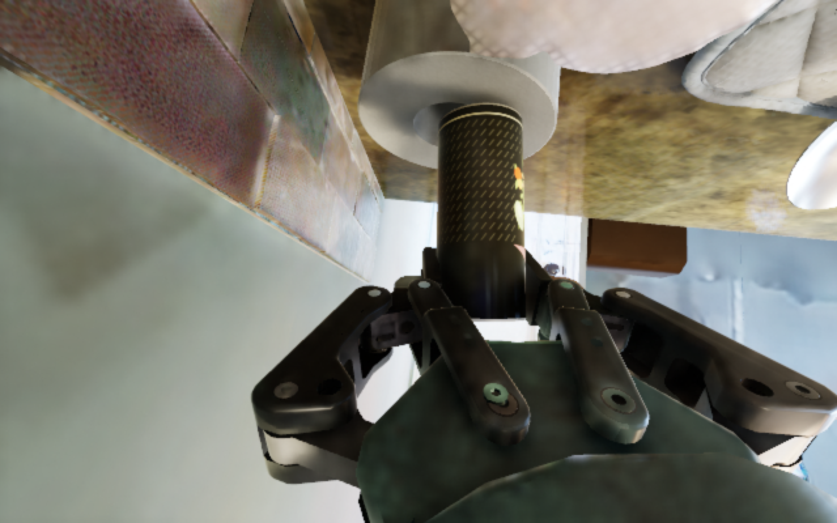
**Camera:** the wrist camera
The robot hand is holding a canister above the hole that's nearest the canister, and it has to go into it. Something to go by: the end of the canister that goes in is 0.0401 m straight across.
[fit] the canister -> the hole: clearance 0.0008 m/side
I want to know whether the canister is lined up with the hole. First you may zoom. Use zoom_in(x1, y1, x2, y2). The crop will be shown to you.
zoom_in(320, 20, 750, 450)
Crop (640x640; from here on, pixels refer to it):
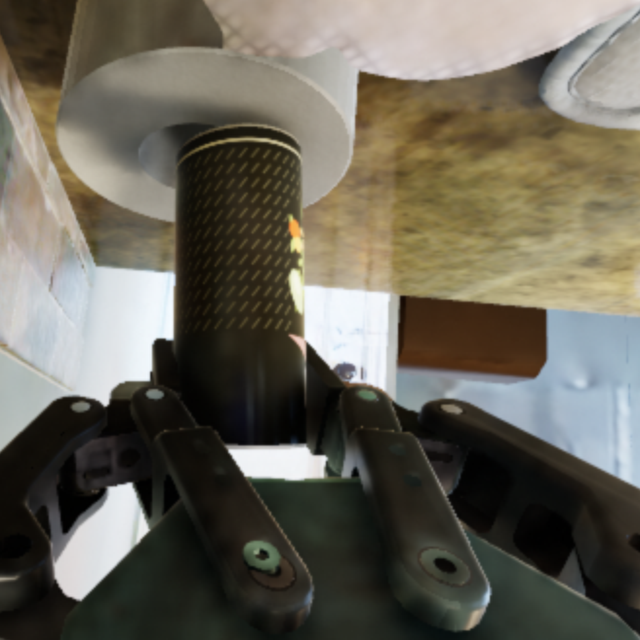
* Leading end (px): (237, 157)
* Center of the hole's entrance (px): (198, 162)
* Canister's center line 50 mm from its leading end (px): (239, 310)
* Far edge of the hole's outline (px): (197, 193)
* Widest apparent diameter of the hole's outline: 122 px
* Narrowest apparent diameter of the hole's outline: 70 px
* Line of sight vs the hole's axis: 58°
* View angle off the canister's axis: 62°
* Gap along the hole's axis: 2.9 mm
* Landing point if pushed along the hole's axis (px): (237, 149)

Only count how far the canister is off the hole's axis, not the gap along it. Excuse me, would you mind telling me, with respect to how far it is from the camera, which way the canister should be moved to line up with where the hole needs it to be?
Farther from the camera

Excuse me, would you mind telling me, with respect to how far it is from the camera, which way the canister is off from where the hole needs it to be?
Too near the camera

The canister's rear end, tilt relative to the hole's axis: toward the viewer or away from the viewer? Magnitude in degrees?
Away, 4°

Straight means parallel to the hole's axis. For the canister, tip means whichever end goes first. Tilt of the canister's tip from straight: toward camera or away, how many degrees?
Toward, 4°
